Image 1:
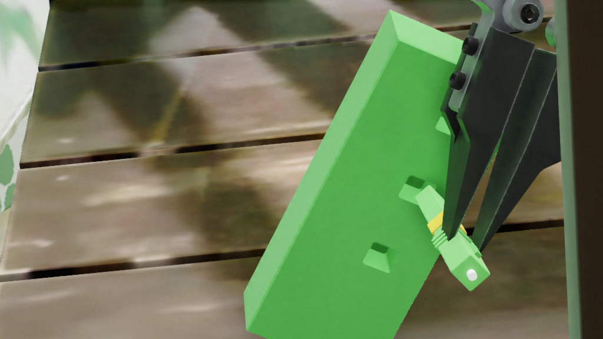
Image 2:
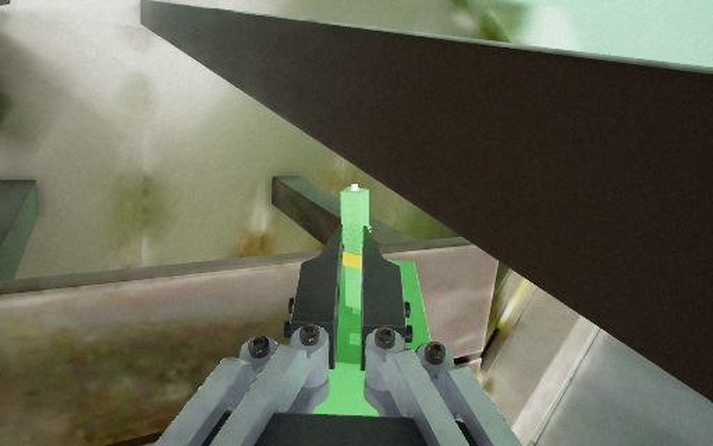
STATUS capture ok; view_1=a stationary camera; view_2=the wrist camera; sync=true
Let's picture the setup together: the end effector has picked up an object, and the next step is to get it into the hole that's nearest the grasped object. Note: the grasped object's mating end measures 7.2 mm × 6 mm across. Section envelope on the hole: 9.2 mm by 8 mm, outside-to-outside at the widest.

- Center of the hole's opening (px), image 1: (417, 191)
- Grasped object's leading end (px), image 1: (428, 198)
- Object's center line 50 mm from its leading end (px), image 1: (470, 273)
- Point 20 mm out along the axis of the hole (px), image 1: (425, 222)
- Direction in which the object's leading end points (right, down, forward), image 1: [-0.16, -0.39, 0.91]
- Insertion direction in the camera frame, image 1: [-0.06, -0.43, 0.90]
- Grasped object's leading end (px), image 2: (355, 304)
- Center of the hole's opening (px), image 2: (363, 310)
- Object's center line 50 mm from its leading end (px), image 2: (354, 190)
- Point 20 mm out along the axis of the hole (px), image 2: (367, 265)
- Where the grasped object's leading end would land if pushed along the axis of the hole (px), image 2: (355, 309)
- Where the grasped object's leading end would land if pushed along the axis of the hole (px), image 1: (427, 194)
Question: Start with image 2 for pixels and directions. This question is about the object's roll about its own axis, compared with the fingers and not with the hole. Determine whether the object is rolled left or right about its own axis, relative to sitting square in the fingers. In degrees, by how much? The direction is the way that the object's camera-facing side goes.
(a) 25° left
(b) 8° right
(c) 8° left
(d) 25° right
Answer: a
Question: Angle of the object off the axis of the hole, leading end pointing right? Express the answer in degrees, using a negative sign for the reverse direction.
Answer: 4
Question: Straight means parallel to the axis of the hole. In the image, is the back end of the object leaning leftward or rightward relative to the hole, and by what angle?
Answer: Leftward, 4°
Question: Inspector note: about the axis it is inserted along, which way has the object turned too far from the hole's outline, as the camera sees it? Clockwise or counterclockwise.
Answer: clockwise
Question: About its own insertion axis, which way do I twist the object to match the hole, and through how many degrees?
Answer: Counterclockwise, through 23 degrees.
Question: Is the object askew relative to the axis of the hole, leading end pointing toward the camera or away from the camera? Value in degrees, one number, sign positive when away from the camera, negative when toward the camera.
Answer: 5
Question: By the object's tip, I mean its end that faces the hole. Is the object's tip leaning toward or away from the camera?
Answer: It's leaning away from the camera.
